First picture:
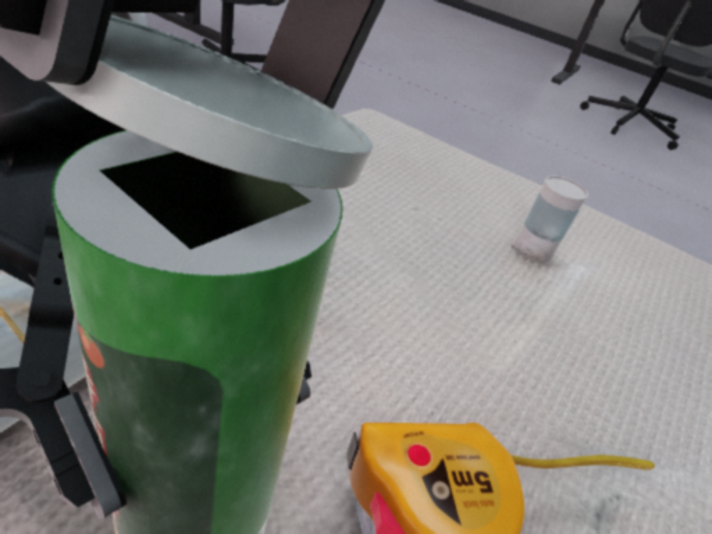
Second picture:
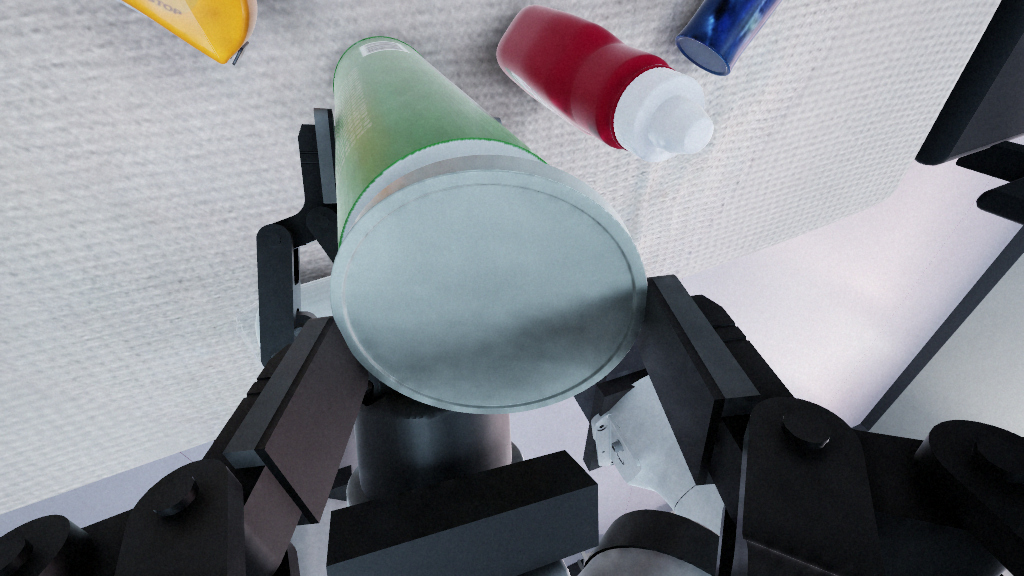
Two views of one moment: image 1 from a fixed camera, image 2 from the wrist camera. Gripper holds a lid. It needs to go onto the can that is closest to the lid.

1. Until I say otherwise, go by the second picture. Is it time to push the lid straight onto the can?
No. Tilt the lid's tail end 17.4° right and 7.1° farther from the camera, pivoting on its leading end. Move the lid 0.9 mm left and 1.0 mm farther from the camera. Then slide it straight on.
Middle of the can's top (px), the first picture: (209, 185)
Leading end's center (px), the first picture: (212, 113)
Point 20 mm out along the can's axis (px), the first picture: (211, 106)
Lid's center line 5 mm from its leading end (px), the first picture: (220, 91)
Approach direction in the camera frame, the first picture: [-0.20, 0.76, 0.62]
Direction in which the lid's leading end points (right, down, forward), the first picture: [-0.40, 0.83, 0.37]
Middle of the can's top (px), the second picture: (468, 260)
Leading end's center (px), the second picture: (491, 298)
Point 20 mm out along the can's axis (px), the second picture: (491, 305)
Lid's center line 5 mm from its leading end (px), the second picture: (491, 311)
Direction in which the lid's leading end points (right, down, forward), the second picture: [-0.03, -0.61, 0.80]
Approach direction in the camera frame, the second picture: [-0.35, -0.58, 0.74]
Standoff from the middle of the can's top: 18.9 mm
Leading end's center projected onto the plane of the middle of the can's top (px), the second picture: (470, 256)
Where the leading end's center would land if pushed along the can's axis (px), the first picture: (210, 188)
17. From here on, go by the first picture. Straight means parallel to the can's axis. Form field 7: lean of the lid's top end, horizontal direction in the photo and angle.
Right, 15.1°
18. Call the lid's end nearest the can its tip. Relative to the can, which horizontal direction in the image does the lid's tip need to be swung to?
Right
